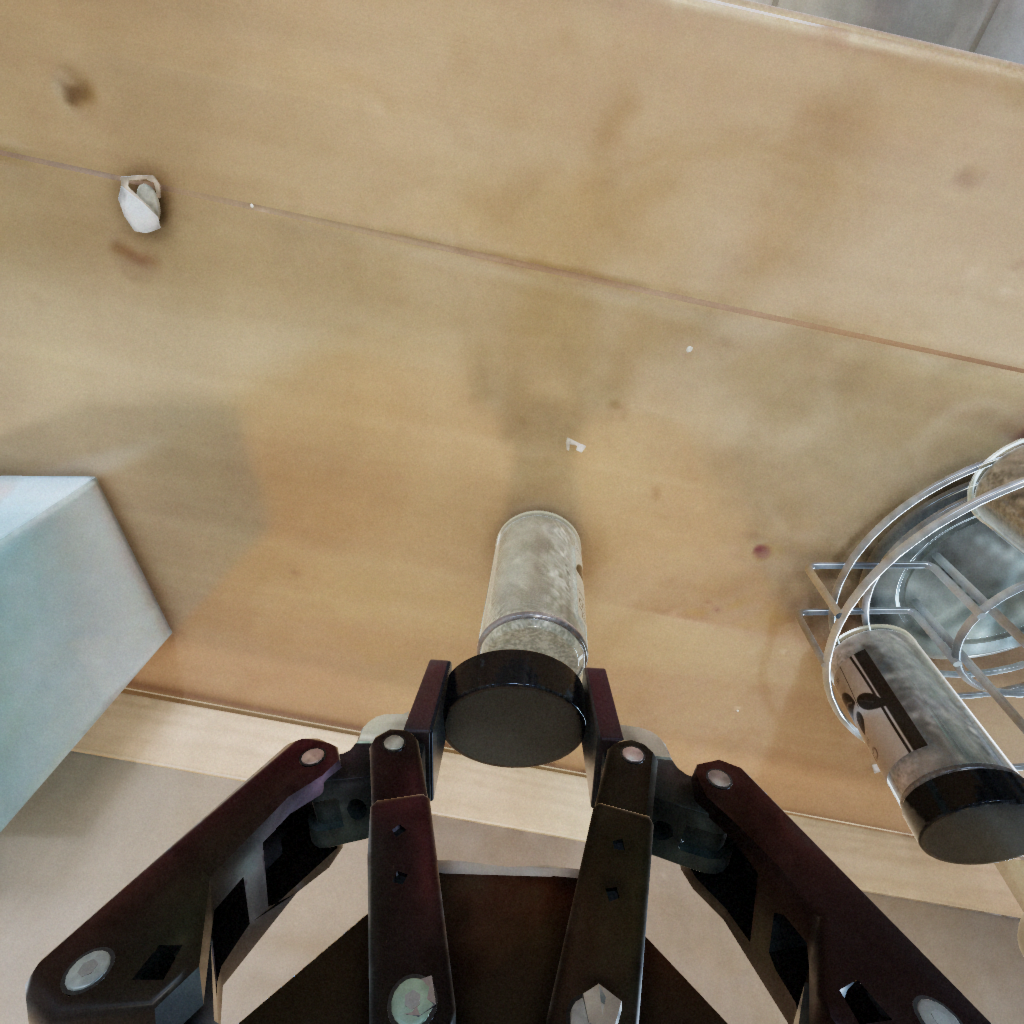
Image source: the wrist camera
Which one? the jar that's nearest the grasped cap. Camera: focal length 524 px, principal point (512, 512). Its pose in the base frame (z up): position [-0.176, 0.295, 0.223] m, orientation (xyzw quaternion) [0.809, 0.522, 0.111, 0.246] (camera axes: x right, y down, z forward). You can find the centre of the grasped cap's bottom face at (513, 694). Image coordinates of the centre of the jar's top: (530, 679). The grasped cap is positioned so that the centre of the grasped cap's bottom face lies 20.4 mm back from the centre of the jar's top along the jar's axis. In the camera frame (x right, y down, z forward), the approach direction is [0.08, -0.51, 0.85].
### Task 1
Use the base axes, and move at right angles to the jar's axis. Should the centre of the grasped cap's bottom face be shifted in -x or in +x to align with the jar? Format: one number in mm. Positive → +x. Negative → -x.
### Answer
+16
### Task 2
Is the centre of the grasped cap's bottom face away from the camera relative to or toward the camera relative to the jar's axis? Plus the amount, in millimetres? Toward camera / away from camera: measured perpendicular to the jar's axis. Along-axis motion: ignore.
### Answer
Toward, 16 mm
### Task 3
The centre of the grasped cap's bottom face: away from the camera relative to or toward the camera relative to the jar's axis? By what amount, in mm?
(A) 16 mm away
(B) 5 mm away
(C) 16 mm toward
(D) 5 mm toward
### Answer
C
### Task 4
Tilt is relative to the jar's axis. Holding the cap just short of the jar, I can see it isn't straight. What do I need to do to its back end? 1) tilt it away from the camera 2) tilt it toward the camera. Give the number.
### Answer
2
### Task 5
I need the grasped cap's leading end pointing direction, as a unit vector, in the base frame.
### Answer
[-0.10, -0.01, -1.00]
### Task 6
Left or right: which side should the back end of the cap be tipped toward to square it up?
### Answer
Left
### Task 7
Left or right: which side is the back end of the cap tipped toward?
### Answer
Right
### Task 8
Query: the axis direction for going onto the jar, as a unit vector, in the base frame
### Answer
[0.00, 0.00, -1.00]
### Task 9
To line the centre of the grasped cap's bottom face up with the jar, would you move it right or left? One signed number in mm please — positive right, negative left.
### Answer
+5
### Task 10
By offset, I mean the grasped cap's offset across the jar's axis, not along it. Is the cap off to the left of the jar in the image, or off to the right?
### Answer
It's off to the left.
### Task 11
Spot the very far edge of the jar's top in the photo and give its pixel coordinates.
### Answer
(527, 715)
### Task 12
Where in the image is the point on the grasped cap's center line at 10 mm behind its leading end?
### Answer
(513, 723)
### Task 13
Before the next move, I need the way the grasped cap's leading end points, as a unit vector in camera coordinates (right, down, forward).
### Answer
[0.03, -0.59, 0.81]
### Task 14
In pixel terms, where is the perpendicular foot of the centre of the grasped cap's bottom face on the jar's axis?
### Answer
(527, 727)
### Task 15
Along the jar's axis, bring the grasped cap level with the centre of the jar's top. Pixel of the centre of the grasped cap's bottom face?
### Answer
(518, 647)
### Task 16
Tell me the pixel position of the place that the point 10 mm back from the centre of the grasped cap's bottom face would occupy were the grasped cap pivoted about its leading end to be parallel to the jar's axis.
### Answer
(511, 721)
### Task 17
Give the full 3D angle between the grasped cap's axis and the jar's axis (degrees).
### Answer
6°
